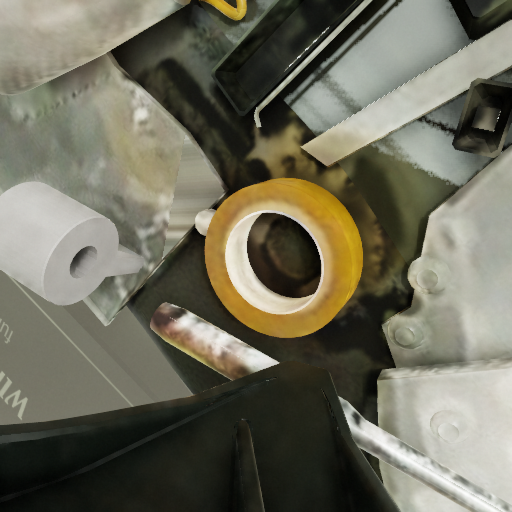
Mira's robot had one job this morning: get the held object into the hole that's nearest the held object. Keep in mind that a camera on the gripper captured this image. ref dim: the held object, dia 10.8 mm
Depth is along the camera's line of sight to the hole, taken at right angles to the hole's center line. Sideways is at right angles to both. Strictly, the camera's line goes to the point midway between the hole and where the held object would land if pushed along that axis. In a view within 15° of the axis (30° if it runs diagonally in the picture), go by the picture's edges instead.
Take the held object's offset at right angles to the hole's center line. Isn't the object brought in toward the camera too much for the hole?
Yes
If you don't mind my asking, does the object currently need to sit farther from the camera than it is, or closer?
farther
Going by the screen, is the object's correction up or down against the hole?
The correction is up on the screen.
